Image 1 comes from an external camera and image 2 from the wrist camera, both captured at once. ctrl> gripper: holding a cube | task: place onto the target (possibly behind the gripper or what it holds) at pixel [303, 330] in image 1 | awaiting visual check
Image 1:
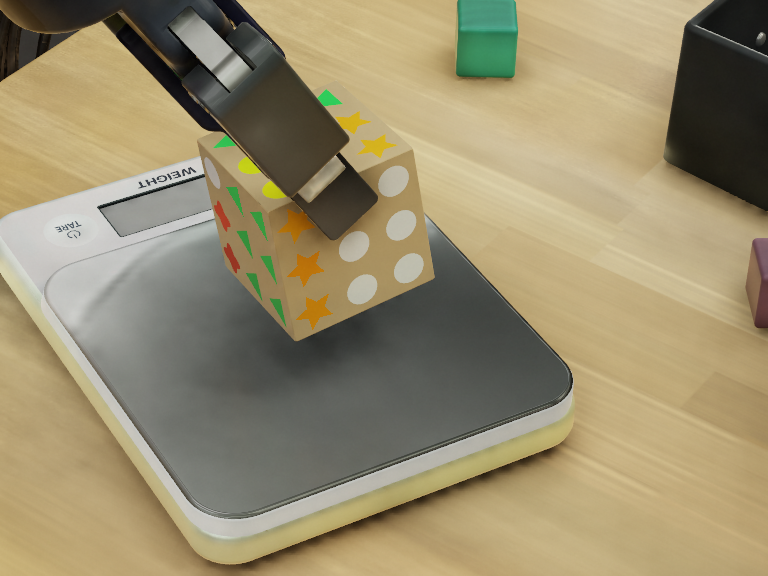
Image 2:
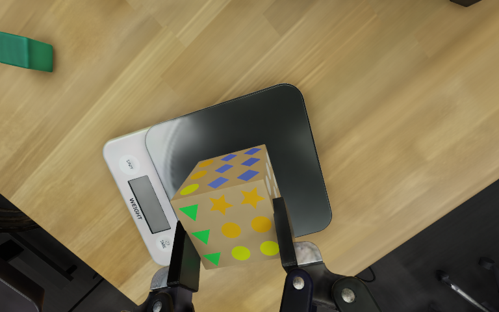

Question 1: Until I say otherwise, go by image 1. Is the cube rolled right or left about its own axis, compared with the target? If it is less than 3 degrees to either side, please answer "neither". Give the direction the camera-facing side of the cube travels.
neither
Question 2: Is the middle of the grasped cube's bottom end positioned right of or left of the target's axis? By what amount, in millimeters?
right, 8.7 mm
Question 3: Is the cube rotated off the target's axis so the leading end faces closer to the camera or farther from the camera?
closer
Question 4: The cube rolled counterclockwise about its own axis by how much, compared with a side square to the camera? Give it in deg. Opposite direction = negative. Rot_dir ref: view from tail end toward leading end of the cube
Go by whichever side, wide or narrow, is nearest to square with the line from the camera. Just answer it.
21
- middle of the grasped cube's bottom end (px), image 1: (329, 272)
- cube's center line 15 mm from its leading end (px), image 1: (322, 238)
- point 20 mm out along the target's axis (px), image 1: (304, 287)
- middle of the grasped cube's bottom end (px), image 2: (241, 182)
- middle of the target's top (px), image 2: (241, 181)
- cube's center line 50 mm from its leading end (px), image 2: (232, 223)
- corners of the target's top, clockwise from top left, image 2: (137, 130), (298, 77), (336, 228), (195, 264)
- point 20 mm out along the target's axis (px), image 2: (240, 189)
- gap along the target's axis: 27.0 mm
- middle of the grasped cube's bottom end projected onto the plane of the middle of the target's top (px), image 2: (243, 172)
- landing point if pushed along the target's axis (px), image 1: (328, 331)
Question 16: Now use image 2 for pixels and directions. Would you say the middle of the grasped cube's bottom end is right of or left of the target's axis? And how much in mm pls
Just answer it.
right, 0.6 mm
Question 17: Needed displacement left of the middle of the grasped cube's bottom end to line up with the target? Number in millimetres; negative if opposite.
0.6
